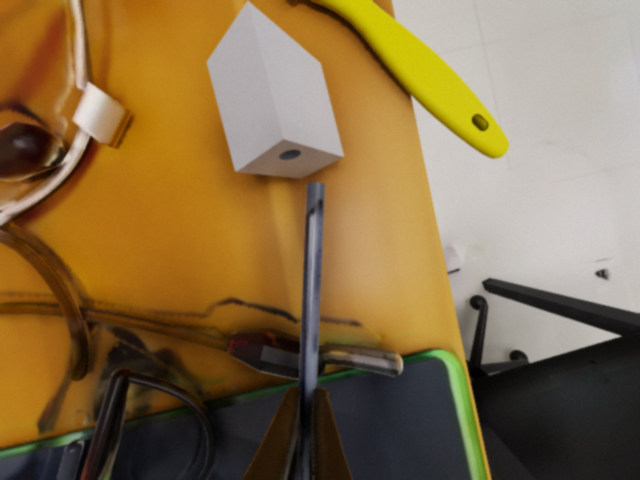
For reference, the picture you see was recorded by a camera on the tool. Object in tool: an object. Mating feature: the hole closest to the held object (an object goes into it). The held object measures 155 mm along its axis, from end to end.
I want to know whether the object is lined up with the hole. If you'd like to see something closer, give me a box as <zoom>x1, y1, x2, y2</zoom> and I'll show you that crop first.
<zoom>250, 120, 400, 270</zoom>
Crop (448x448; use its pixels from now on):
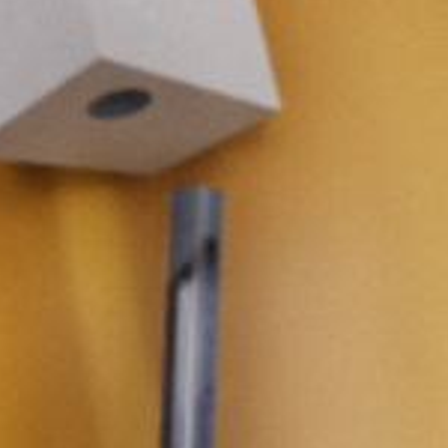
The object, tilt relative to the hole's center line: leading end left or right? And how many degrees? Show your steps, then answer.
Leading end at (196, 192)
30 mm back along its center line: (187, 427)
If it were straight, that would be at (254, 420)
The difference has a component of 66.7 px left
At about 7.8 px/mm, that's 66.7 / 7.8 = 8.6 mm
Its back end leans asin(8.6 / 30) = 17° that way, so its leading end points right
Final answer: right, 17 degrees
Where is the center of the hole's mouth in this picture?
(119, 104)
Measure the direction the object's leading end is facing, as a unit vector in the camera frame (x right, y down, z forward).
[0.04, -1.00, -0.02]
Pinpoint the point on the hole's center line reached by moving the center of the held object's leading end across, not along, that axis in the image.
(145, 205)
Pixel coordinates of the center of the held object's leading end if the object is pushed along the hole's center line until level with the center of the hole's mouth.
(170, 92)
